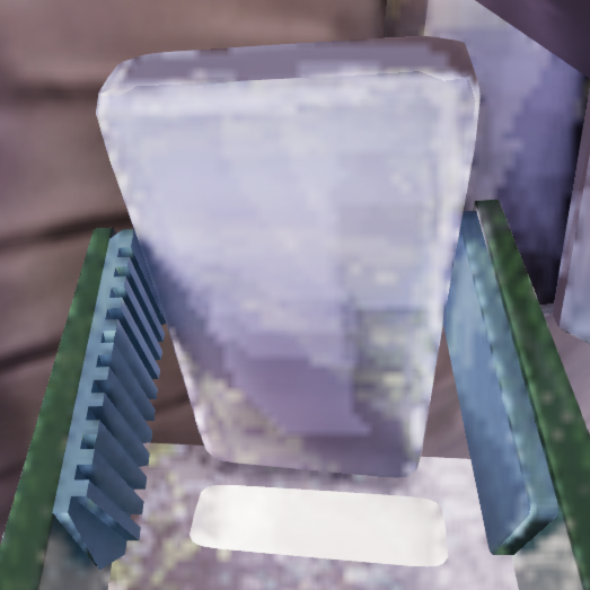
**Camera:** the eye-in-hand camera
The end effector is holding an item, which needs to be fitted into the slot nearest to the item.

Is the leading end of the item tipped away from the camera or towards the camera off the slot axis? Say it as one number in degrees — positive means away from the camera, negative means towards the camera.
+11
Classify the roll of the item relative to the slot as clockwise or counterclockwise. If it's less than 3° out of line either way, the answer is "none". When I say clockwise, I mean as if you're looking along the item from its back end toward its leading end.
none
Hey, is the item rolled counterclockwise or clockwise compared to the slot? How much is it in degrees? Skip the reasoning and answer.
clockwise, 1°
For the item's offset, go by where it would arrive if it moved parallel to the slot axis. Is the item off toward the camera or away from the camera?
away from the camera
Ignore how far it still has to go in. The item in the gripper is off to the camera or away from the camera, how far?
Away from the camera, 17 mm.
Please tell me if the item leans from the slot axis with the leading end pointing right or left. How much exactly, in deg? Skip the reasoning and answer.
0°
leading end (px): (309, 449)
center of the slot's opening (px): (314, 522)
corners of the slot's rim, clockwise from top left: (202, 482), (441, 498), (450, 570), (185, 545)
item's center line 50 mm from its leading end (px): (297, 315)
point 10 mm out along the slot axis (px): (311, 494)
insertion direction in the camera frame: [0.14, 0.83, 0.54]
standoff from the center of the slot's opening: 4 mm
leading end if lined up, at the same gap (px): (312, 510)
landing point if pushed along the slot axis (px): (310, 461)
